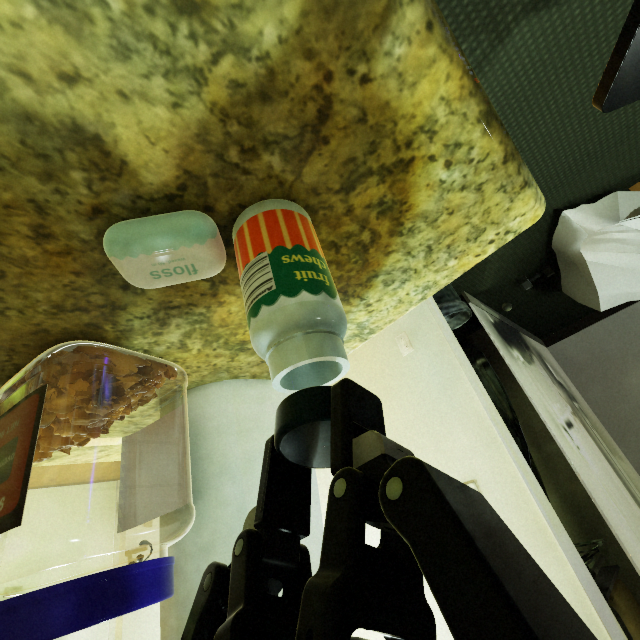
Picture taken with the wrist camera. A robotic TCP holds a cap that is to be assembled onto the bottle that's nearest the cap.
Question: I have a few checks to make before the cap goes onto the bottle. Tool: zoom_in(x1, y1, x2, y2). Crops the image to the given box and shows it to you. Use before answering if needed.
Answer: zoom_in(230, 310, 400, 480)
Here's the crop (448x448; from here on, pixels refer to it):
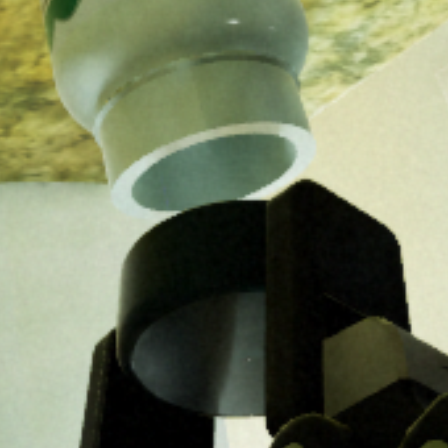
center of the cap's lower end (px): (244, 277)
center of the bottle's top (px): (215, 176)
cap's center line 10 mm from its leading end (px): (247, 332)
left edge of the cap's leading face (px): (124, 293)
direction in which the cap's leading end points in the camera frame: [-0.04, -0.64, 0.77]
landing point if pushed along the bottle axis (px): (213, 165)
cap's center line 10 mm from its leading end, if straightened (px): (260, 337)

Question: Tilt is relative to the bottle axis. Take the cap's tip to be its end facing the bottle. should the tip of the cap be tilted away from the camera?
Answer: no

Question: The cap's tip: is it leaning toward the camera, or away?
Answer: away

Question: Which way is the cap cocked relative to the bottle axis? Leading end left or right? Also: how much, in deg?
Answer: 10° right

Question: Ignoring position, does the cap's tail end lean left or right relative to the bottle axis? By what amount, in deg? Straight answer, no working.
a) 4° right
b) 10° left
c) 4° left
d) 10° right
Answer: b

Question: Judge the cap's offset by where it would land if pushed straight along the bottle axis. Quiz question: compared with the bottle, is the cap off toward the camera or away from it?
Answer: Toward it
